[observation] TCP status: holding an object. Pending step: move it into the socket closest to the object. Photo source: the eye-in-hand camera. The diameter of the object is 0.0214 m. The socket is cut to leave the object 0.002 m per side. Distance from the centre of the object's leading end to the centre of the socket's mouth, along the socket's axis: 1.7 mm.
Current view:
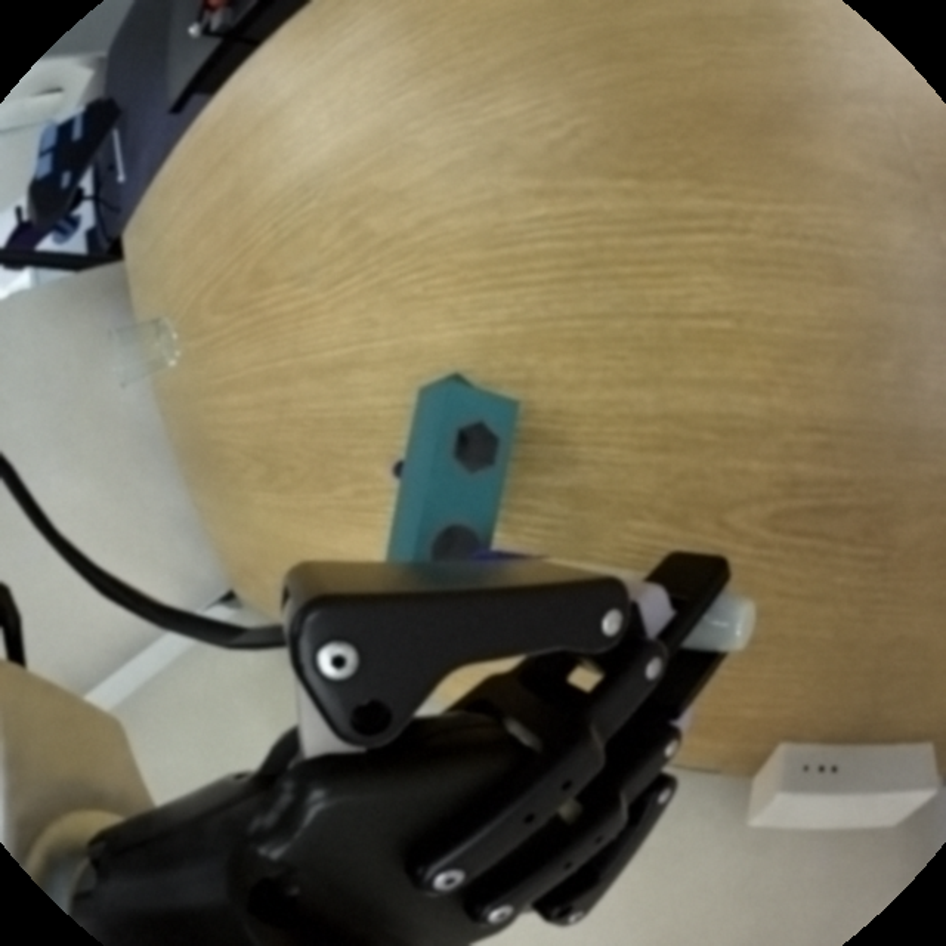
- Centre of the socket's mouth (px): (456, 550)
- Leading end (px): (480, 565)
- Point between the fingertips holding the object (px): (709, 591)
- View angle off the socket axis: 28°
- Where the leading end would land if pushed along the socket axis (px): (478, 564)
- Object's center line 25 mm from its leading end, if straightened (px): (505, 581)

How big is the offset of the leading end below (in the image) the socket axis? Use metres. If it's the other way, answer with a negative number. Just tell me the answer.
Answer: 0.009

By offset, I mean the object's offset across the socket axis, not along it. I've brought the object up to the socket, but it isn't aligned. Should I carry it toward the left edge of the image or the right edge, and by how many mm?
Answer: The left edge, 12 mm

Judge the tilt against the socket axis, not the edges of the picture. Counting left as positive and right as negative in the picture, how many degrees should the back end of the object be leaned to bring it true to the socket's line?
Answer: 7°

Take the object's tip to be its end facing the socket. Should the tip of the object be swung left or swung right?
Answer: It should be swung right.

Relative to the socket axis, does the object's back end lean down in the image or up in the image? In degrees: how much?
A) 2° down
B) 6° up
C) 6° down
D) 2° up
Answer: B

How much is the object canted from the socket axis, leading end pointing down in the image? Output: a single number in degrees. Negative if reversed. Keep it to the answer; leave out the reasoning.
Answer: 6
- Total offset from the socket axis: 0.015 m
